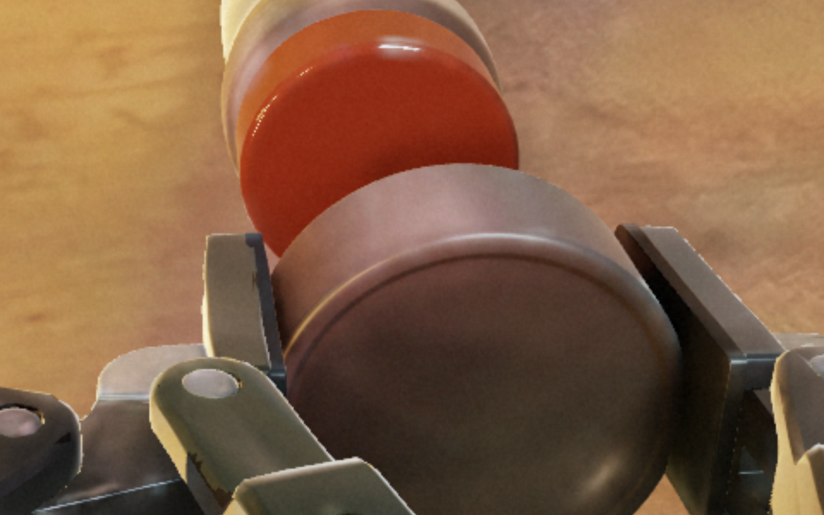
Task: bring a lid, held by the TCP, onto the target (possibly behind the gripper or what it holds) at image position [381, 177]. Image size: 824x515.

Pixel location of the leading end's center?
(445, 338)

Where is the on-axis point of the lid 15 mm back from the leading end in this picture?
(470, 407)

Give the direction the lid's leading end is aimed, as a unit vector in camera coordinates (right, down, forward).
[-0.07, -0.42, 0.91]

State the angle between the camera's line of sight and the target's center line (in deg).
31 degrees

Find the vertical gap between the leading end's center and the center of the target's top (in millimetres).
27.8 mm

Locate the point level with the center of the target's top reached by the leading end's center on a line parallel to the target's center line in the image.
(411, 224)

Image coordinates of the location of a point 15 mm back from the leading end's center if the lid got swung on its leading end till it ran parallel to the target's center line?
(468, 414)

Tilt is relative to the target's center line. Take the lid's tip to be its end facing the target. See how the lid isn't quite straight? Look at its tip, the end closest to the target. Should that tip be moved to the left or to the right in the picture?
Right

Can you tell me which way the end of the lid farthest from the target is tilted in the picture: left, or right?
Right

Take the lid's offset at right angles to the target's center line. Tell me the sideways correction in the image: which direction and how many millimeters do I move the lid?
Left, 2.2 mm

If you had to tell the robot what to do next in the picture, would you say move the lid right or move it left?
I'd say move it left.

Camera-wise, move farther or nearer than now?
Nearer

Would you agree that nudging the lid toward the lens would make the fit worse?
No

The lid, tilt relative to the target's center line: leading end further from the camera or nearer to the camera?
further

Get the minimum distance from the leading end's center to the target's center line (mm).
9.4 mm
